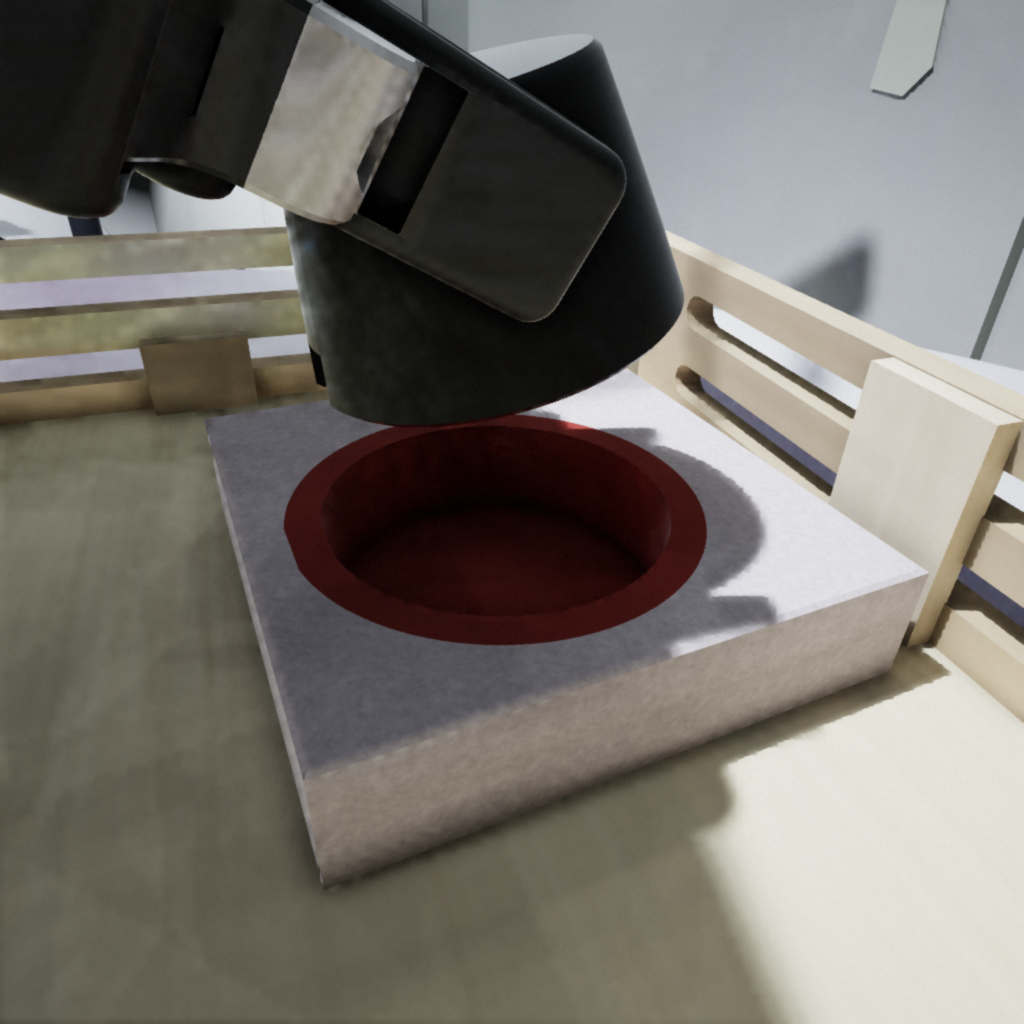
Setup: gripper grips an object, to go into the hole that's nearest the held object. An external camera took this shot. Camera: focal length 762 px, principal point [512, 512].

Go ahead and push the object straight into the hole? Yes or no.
No. Swing the object's top 15° right and 4° away from the camera, pivoting on its lower end. Then slide it straight in.
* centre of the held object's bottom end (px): [496, 330]
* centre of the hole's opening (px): [497, 503]
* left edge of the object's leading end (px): [322, 368]
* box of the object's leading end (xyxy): [318, 257, 684, 430]
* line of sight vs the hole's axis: 58°
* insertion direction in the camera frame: [-0.03, 0.84, 0.54]
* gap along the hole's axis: 34 mm
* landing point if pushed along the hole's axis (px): [493, 503]
